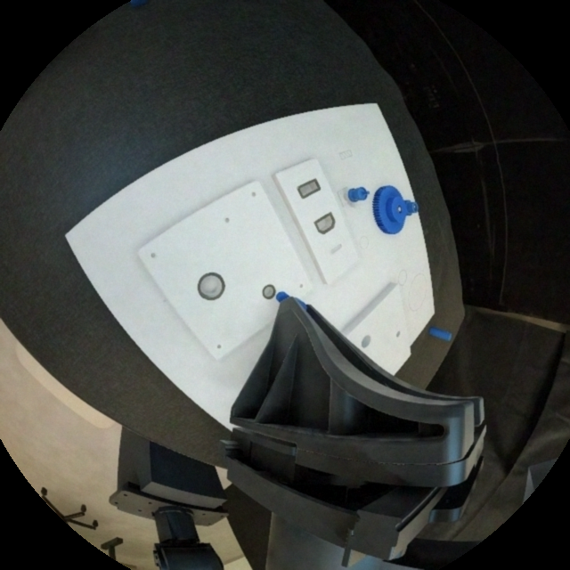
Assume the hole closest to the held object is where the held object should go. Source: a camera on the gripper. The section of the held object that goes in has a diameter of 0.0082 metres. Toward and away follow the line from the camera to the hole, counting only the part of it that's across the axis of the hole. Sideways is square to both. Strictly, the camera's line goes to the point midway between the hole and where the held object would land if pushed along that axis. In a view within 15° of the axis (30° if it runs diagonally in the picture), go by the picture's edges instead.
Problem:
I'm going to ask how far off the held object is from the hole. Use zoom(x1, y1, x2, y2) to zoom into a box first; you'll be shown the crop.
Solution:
zoom(210, 250, 310, 350)
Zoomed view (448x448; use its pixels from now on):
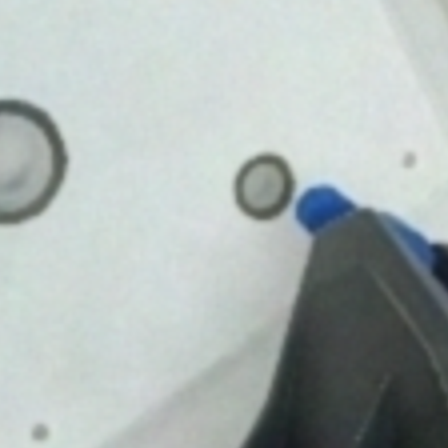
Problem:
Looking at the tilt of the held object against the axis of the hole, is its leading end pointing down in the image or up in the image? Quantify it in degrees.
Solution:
Unclear from this view: somewhere between 10° up and 20° down. A closer look or another angle would help.
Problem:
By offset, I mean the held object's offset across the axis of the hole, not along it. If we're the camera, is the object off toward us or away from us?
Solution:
toward us
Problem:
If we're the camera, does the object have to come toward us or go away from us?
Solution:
away from us
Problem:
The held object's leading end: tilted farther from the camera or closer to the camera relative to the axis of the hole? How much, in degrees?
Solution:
Unclear from this view: somewhere between 17° closer and 16° farther. I'd look again from closer, or from another side.
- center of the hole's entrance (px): [264, 187]
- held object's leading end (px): [318, 207]
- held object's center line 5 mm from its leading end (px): [330, 217]
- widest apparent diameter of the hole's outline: 47 px
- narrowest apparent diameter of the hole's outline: 42 px
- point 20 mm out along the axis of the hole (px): [310, 211]
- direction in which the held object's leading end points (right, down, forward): [-0.40, -0.28, 0.88]
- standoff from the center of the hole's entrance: 26 mm
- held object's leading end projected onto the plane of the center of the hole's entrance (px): [255, 175]
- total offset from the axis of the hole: 3 mm
